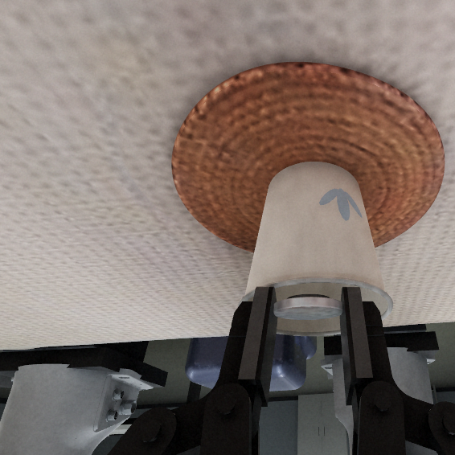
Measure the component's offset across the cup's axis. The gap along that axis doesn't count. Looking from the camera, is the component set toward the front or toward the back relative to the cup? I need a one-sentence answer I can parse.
It is set toward the front.

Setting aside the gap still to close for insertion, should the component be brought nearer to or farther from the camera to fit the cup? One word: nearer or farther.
farther

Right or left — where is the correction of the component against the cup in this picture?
Right

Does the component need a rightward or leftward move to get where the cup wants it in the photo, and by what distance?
Rightward, 3.4 mm

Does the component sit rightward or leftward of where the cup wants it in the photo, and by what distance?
Leftward, 3.4 mm

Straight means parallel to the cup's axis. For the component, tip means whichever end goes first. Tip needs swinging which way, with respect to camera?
Away from the camera.
